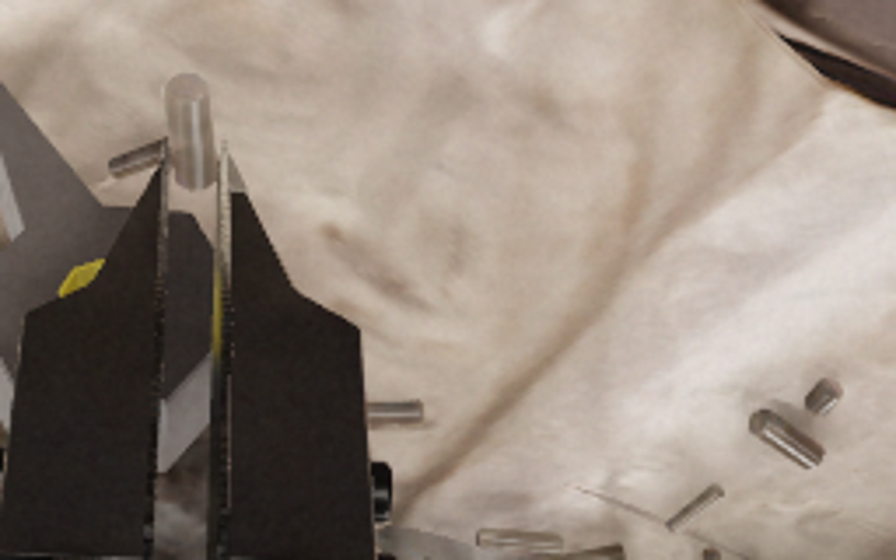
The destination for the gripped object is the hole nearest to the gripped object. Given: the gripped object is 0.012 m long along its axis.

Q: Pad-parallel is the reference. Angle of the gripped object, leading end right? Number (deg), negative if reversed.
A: 8

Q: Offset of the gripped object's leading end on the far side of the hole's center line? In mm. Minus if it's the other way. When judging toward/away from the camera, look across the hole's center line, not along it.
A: 4

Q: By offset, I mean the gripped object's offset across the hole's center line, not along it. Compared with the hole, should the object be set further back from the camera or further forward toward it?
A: Further forward

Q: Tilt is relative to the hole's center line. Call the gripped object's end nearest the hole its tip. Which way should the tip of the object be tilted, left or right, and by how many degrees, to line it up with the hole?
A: Left, 6 degrees

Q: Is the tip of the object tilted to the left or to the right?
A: The tip is tilted to the right.

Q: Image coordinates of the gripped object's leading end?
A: (196, 179)

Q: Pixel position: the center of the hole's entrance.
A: (107, 296)

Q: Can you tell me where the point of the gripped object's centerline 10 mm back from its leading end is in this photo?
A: (187, 103)

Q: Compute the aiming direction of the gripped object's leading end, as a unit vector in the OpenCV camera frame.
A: [0.08, 0.73, 0.67]

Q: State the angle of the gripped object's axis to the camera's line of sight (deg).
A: 48

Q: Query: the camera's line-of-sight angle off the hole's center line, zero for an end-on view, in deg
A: 41

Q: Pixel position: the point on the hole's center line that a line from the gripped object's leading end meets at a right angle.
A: (105, 208)

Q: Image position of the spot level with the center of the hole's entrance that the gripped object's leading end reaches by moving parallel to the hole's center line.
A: (194, 267)
